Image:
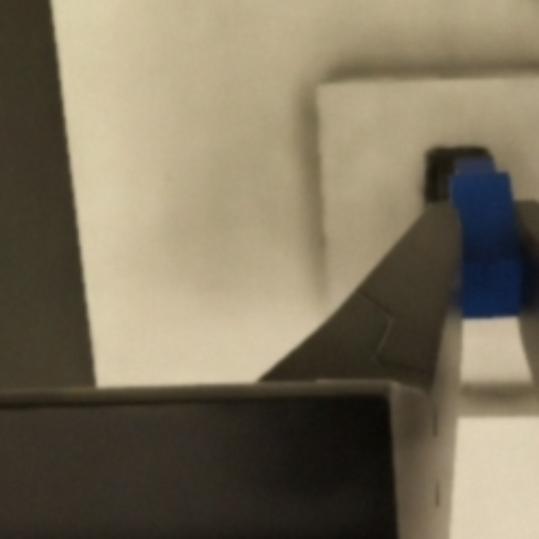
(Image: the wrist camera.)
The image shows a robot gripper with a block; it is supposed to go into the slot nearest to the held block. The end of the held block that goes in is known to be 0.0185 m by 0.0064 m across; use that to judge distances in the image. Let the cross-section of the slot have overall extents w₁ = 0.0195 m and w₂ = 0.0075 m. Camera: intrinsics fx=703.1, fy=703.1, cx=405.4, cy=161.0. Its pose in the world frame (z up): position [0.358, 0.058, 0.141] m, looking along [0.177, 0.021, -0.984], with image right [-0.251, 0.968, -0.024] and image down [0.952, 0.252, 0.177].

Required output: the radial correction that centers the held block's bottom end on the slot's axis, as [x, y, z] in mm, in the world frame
[3.3, -2.0, 0.0]
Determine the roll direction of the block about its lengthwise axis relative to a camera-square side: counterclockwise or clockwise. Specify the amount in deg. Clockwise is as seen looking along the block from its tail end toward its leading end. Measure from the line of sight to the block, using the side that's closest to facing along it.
Clockwise, 7.3°
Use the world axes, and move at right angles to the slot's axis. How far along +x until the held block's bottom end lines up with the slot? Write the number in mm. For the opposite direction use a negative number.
+3
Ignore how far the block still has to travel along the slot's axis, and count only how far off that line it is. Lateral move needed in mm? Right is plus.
-3 mm
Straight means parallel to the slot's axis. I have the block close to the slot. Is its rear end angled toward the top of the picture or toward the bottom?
Bottom
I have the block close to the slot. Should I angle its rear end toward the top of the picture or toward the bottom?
Top
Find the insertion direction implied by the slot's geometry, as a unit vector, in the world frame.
[0.00, 0.00, -1.00]
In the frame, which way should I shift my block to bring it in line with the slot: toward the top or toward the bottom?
bottom
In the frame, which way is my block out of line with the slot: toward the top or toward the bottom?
top
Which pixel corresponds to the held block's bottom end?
(475, 203)
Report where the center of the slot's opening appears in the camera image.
(458, 211)
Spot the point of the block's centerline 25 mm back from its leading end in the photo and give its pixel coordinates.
(489, 284)
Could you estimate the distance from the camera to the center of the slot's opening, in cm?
13.0 cm
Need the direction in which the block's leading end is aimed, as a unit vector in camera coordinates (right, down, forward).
[0.01, -0.41, 0.91]
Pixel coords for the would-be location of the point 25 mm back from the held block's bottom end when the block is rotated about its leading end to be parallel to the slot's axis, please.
(488, 245)
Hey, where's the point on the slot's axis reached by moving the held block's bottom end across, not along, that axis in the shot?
(459, 218)
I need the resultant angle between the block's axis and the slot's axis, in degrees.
14.0°
